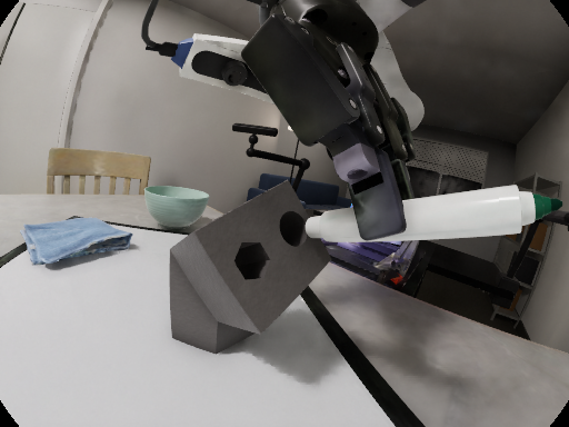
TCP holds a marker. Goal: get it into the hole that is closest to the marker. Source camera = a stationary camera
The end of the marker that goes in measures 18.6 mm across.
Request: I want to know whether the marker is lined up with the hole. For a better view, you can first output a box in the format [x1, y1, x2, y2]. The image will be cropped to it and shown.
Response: [260, 170, 380, 290]
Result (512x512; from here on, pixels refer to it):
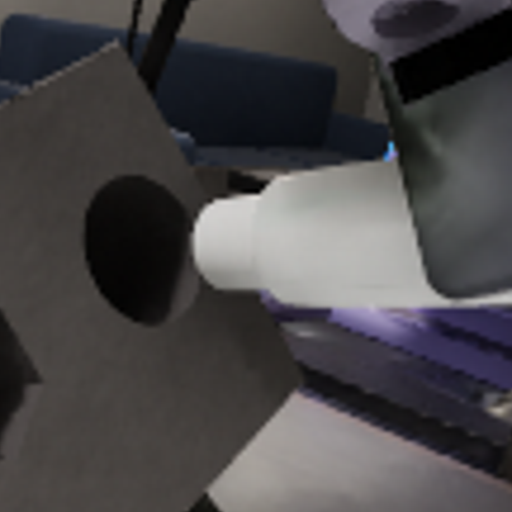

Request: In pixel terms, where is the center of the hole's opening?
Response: x=145, y=249

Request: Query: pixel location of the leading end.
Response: x=221, y=245

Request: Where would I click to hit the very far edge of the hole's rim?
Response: x=196, y=232

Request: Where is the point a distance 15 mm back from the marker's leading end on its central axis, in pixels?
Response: x=300, y=239

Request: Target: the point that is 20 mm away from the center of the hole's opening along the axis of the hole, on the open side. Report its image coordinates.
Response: x=246, y=214

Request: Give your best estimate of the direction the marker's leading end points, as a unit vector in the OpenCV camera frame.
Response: [-0.63, 0.09, 0.77]

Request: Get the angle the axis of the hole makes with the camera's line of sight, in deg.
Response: 43

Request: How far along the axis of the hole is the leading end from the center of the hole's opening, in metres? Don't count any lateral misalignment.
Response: 0.0037 m

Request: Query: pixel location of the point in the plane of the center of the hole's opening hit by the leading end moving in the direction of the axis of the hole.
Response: x=204, y=250

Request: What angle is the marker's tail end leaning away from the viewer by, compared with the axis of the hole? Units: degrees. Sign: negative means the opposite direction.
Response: -3

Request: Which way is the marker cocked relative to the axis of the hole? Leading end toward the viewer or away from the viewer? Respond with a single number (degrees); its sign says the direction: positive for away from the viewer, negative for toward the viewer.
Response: 3

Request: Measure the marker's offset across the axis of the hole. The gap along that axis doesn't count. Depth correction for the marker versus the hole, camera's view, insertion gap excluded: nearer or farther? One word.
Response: nearer

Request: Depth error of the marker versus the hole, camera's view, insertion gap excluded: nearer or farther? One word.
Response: farther

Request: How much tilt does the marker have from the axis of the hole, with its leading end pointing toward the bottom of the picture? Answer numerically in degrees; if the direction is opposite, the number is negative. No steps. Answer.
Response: -10

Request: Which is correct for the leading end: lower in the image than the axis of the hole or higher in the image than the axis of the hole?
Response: Lower

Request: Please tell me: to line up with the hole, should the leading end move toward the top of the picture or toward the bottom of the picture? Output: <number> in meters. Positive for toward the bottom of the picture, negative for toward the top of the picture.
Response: -0.0029
